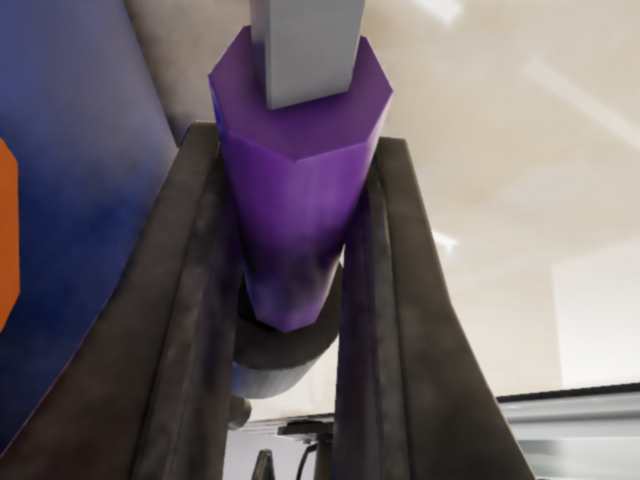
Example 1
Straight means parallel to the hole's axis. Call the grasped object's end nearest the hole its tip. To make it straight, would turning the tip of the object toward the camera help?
Yes
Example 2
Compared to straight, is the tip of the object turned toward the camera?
No
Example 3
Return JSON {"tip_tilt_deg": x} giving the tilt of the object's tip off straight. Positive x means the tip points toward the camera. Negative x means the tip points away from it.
{"tip_tilt_deg": -4}
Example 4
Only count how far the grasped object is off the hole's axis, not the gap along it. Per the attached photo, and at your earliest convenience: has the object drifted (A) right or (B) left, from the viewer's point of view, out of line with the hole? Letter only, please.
A
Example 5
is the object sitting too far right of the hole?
yes
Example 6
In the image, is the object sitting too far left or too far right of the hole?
Right
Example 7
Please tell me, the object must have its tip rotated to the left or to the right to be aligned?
To the left.
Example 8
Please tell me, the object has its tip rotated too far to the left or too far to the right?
Too far to the right.
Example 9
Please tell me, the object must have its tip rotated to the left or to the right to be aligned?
To the left.
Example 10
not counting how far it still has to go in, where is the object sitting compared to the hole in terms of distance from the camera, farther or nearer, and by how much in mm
nearer, 1.2 mm
